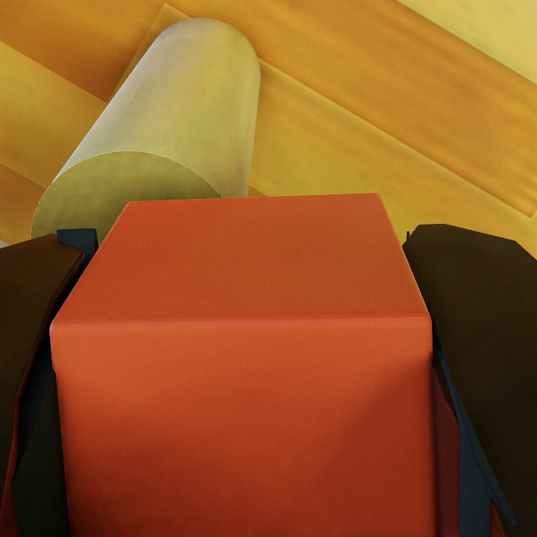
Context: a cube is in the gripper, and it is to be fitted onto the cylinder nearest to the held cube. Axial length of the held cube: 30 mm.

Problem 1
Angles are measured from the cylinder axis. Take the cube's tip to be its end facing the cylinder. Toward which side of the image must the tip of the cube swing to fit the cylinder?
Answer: Left
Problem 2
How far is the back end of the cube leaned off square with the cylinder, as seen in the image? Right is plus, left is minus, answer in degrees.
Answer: -2°
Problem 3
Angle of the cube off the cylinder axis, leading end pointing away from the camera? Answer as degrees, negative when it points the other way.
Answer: 8
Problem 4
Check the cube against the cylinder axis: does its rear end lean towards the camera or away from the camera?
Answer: towards
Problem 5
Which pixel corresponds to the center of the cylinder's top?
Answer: (134, 250)
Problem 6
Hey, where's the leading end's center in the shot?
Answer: (259, 318)
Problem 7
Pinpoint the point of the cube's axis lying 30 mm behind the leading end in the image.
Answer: (246, 494)
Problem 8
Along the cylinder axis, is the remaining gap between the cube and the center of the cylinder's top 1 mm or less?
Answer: no
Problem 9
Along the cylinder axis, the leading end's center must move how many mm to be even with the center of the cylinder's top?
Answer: 13.8 mm
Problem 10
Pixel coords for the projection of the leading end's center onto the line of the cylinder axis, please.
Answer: (112, 308)
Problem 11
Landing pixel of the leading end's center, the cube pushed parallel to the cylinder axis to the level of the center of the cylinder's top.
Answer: (262, 258)
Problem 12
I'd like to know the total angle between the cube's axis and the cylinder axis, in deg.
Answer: 8 degrees
